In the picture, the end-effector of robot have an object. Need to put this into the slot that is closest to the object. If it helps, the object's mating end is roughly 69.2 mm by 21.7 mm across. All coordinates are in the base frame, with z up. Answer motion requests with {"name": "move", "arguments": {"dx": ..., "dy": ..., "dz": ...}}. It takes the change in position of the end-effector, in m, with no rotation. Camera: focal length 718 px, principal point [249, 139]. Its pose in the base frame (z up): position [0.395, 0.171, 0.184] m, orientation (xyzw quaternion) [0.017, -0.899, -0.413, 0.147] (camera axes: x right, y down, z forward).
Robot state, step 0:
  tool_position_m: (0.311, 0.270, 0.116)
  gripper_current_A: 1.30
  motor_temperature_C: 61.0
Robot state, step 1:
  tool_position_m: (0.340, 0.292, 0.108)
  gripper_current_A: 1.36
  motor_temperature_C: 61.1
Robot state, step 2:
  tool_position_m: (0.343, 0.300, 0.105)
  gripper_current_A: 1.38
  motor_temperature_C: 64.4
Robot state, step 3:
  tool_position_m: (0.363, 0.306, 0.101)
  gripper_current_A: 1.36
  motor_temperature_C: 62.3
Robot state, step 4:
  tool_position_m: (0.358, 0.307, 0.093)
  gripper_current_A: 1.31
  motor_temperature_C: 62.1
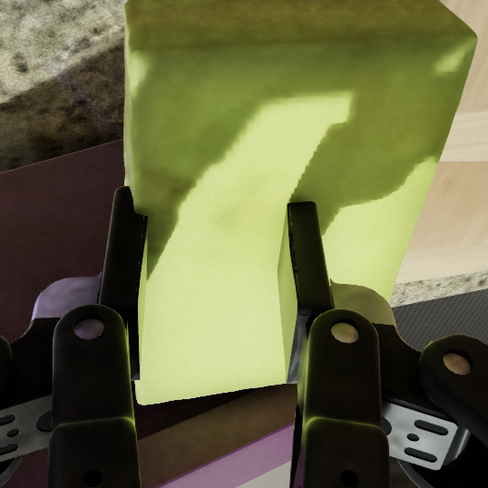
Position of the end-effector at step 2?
(0.343, 0.300, 0.105)

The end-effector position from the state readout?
(0.358, 0.307, 0.093)

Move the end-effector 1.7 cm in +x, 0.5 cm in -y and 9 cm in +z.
{"name": "move", "arguments": {"dx": 0.017, "dy": -0.005, "dz": 0.090}}

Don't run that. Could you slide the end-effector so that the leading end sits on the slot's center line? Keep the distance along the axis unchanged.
{"name": "move", "arguments": {"dx": 0.021, "dy": 0.001, "dz": -0.001}}
